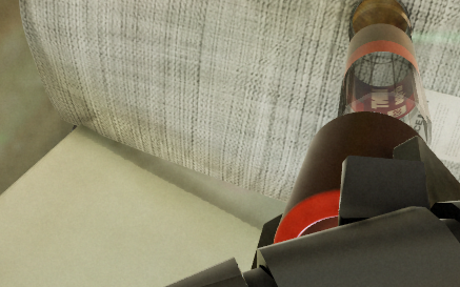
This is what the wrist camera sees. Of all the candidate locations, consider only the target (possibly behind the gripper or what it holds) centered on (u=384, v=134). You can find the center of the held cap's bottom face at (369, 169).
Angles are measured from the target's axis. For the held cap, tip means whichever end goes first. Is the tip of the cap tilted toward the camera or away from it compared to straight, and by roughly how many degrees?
Away from the camera, 3°

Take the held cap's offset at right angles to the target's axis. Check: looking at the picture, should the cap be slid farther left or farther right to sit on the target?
Farther right

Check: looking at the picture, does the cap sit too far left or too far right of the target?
Too far left

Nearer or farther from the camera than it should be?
nearer

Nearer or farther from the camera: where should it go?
farther
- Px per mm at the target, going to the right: 2.9
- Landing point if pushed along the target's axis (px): (370, 132)
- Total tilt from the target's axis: 6°
